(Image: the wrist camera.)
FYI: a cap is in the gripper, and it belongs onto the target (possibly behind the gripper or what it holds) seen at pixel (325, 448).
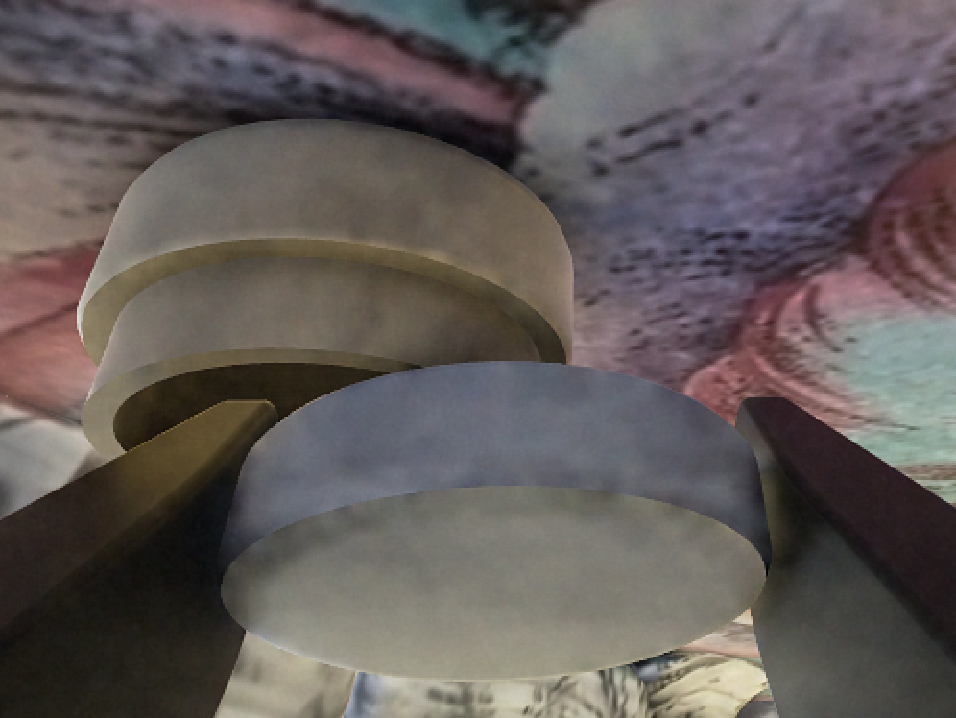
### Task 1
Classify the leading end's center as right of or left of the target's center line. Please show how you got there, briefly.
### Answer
Leading end at (510, 494), target at (325, 448)
Gap along the axis ≈ 3.6 mm
Pushed straight on, it lands at (512, 449)
Its miss has a component of 186.3 px right
Scale that way ≈ 12.82 px/mm
Offset = 186.3 / 12.82 = 14.5 mm
Final answer: Right

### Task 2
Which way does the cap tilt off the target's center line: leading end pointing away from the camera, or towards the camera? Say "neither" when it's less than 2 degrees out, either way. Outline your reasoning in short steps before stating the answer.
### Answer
If it were straight, the cap would be seen about 71° from end-on
It's seen about 66° from end-on
Its rear end leans 71 - 66 = 5° towards the camera, so its leading end points away from the camera
Final answer: Away

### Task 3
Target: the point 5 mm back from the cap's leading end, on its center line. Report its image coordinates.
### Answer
(507, 559)

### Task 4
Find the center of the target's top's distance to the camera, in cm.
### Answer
7.6 cm

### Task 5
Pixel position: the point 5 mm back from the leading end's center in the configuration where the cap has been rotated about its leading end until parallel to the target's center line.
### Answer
(506, 561)
